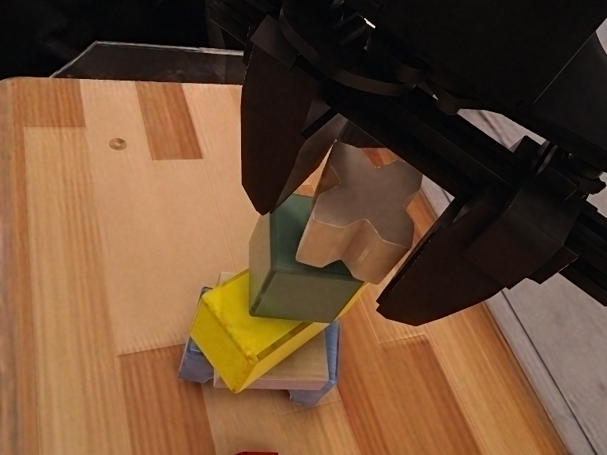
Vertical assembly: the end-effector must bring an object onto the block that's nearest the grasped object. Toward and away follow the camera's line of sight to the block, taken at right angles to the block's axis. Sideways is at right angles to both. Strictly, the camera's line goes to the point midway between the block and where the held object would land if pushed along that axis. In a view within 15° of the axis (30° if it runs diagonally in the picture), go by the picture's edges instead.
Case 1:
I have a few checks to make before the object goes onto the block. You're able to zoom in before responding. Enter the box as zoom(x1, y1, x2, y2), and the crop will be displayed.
zoom(260, 100, 470, 310)
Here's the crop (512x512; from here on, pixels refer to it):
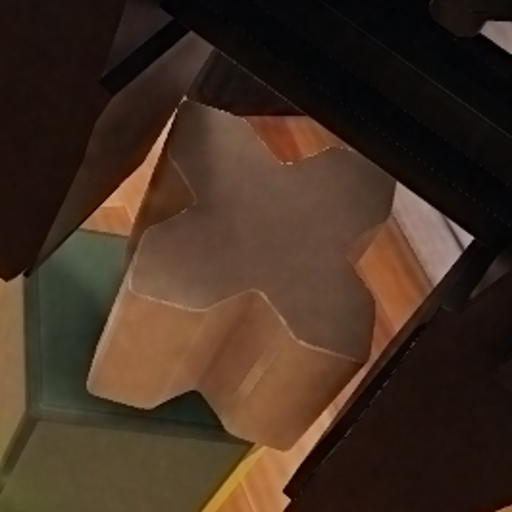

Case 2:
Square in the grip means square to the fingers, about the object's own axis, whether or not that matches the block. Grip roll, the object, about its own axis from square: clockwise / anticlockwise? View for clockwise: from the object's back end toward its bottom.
anticlockwise

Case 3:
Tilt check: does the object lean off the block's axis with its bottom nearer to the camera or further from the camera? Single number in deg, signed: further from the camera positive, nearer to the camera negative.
13

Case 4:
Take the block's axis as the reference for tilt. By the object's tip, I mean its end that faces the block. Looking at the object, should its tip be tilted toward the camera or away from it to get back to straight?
toward

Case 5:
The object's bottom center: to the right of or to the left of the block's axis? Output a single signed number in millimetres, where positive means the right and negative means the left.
7.5

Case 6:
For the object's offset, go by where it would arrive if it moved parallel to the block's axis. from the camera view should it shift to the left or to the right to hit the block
to the left

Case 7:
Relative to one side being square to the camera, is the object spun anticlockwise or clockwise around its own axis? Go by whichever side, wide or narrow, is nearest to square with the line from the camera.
anticlockwise

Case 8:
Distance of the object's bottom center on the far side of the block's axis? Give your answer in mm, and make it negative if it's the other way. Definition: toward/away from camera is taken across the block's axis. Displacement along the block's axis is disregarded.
-1.1

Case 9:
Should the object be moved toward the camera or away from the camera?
away from the camera

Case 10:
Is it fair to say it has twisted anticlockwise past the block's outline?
No

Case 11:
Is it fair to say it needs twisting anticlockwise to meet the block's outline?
Yes

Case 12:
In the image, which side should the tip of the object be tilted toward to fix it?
Left

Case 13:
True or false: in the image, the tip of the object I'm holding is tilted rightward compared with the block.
True
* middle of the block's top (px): (140,323)
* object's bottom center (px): (208,331)
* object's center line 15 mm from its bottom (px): (243,271)
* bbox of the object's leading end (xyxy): [83, 216, 323, 455]
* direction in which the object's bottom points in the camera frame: [-0.18, 0.45, 0.88]
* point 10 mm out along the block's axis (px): (168,273)
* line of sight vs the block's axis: 42 deg
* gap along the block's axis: 6.2 mm
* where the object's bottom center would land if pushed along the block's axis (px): (190,361)
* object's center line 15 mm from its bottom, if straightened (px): (259,252)
